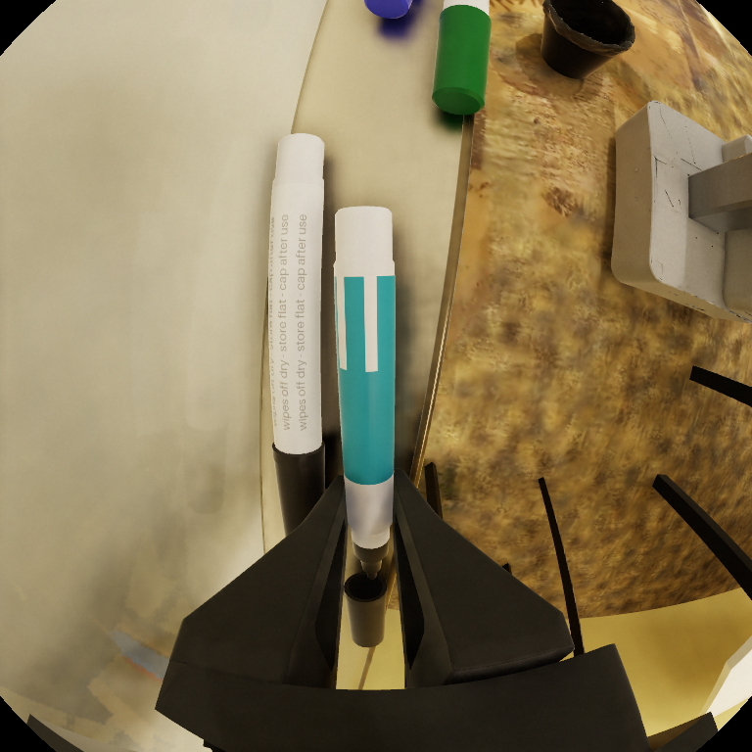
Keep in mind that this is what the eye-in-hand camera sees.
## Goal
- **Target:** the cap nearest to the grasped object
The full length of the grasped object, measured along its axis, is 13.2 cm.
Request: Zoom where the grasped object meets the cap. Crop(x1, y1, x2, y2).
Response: crop(320, 520, 430, 630)
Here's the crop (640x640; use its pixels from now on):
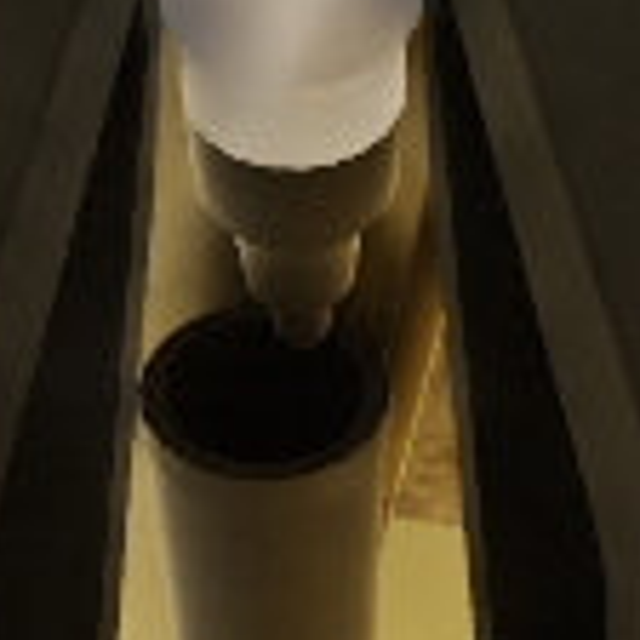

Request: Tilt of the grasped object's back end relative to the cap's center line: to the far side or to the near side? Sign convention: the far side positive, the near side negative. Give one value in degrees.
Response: -6

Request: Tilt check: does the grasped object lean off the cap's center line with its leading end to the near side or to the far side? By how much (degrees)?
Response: far side, 6°

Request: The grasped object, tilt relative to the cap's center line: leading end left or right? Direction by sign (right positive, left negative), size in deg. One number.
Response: 0

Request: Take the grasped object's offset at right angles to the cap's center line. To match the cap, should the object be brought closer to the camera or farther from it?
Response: Closer
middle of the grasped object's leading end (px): (302, 341)
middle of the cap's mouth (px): (264, 388)
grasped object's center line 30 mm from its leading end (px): (292, 55)
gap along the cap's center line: 2.8 mm
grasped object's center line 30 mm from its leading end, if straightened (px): (293, 23)
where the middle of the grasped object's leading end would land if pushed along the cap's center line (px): (302, 366)
